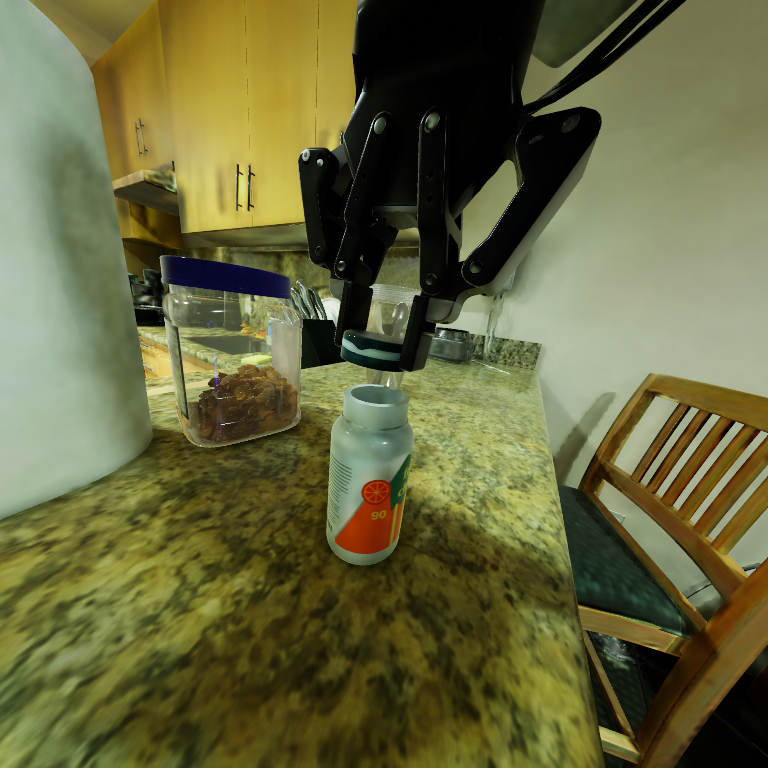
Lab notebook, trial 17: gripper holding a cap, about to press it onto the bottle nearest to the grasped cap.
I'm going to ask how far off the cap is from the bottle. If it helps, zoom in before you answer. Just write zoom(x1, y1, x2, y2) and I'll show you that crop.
zoom(300, 290, 440, 430)
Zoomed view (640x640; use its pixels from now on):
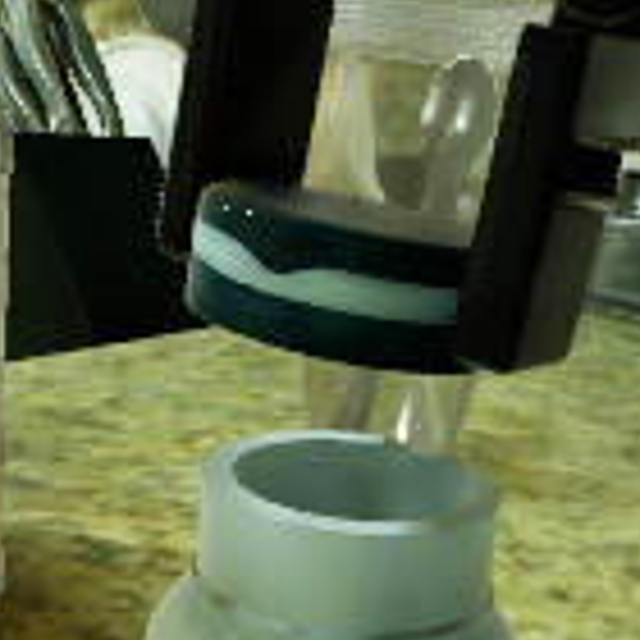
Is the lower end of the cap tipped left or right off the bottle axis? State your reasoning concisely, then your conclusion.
Lower end at [344, 326]
10 mm back along its center line: [359, 248]
If it were straight, that would be at [352, 247]
The difference has a component of 6.8 px right
At about 8.03 px/mm, that's 6.8 / 8.03 = 0.8 mm
Its back end leans asin(0.8 / 10) = 5° that way, so its lower end points left
Answer: left
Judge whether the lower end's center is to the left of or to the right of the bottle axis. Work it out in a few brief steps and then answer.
Lower end at [344, 326], bottle at [354, 475]
Gap along the axis ≈ 18.1 mm
Pushed straight on, it lands at [329, 460]
Its miss has a component of 26.0 px left
Scale that way ≈ 7.7 px/mm
Offset = 26.0 / 7.7 = 3.4 mm
Answer: left
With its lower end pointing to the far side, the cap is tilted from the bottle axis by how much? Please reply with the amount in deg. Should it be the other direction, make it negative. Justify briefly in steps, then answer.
If it were straight, the cap would be seen about 79° from end-on
It's seen about 78° from end-on
Its back end leans 79 - 78 = 1° to the near side, so its lower end points to the far side
Answer: 1
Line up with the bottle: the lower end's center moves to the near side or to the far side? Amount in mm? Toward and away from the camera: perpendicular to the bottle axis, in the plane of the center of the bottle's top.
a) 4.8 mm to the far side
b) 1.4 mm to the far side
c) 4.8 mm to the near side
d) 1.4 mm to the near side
c
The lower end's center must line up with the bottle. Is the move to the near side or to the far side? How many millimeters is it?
near side, 4.8 mm
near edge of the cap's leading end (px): [337, 364]
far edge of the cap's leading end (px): [349, 297]
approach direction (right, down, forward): [-0.12, 0.95, 0.29]
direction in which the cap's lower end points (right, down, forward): [-0.20, 0.94, 0.29]
